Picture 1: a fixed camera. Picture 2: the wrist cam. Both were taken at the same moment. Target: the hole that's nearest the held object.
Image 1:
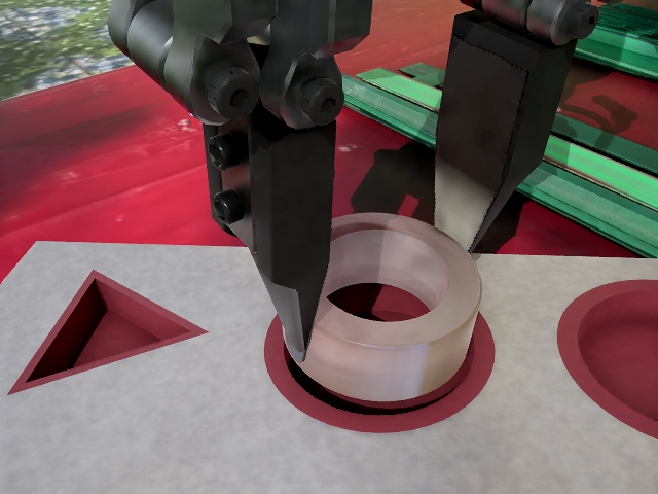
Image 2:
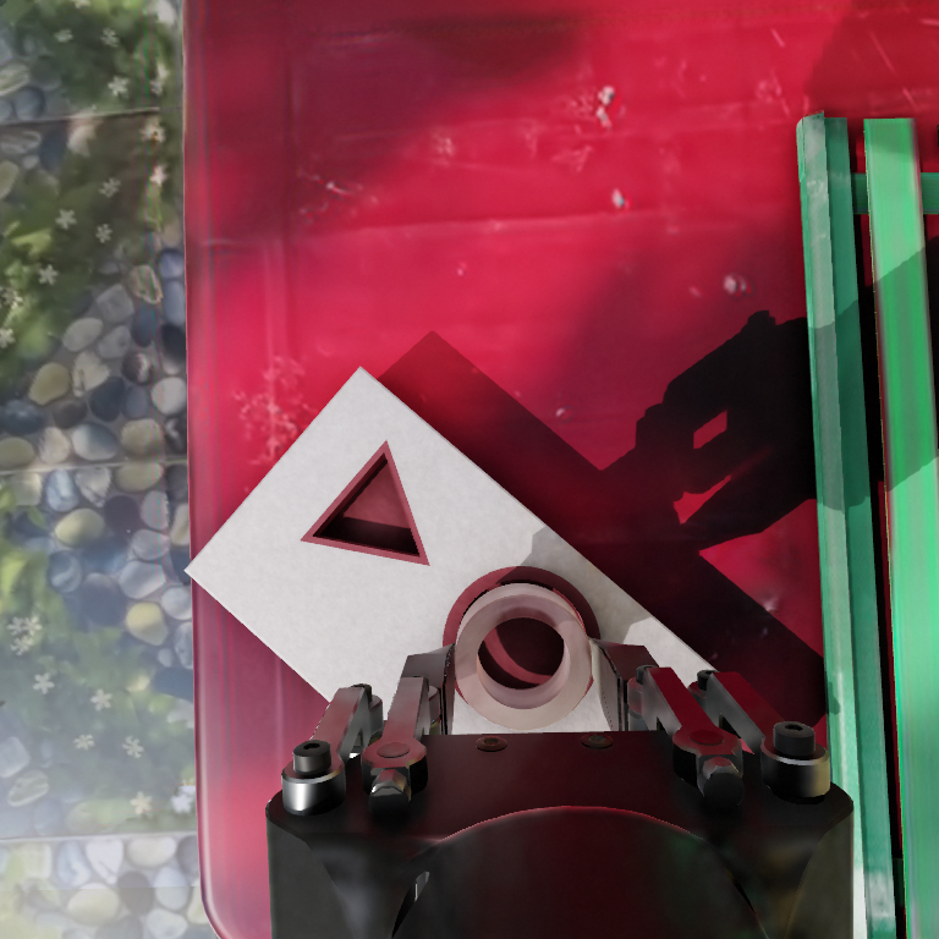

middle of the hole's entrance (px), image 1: x=377, y=340
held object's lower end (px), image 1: x=375, y=326
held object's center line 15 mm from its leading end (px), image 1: x=381, y=277
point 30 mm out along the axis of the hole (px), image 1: x=376, y=232
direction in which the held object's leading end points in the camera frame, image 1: [-0.04, 0.76, 0.65]
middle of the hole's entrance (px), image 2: x=521, y=645
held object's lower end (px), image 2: x=520, y=646
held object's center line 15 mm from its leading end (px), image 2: x=523, y=661
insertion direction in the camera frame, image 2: [0.05, 0.06, 1.00]
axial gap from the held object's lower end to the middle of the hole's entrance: 4.3 mm
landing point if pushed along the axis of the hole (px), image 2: x=520, y=644
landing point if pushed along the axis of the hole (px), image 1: x=375, y=339
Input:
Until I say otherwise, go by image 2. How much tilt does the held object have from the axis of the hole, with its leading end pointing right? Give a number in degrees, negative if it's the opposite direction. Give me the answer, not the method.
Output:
-1
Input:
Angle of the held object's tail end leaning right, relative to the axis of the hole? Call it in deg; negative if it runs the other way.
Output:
1
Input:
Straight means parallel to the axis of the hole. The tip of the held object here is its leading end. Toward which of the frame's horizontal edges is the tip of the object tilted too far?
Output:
Toward the top edge
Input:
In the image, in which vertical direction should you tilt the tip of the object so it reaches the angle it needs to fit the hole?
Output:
Down
